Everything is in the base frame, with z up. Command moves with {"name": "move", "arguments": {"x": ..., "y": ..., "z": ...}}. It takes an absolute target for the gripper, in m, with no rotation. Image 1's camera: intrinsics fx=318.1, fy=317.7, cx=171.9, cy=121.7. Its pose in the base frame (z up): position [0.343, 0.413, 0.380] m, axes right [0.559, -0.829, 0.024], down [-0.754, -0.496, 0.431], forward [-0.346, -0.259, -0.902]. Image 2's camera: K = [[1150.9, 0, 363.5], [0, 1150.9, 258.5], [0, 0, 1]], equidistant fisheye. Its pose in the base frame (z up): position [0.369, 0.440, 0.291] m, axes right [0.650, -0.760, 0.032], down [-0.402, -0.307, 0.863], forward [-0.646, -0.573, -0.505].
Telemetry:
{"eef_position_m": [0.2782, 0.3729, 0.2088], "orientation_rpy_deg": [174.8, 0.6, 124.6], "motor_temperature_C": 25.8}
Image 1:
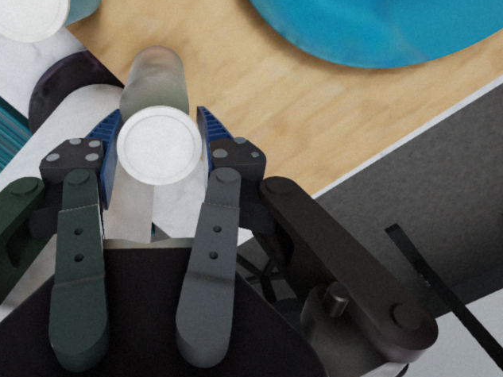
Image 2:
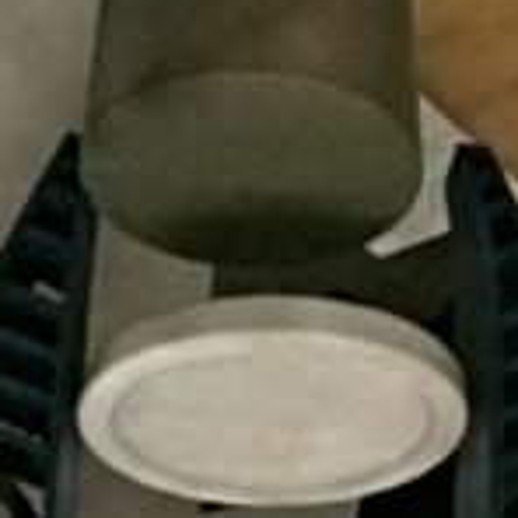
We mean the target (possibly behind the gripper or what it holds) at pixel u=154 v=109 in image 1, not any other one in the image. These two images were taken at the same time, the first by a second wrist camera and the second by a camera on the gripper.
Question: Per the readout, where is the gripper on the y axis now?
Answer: 0.3729 m

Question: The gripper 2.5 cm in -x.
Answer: {"name": "move", "arguments": {"x": 0.2532, "y": 0.3729, "z": 0.2088}}

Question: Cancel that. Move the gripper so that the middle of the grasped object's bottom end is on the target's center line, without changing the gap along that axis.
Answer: {"name": "move", "arguments": {"x": 0.2849, "y": 0.3811, "z": 0.2088}}
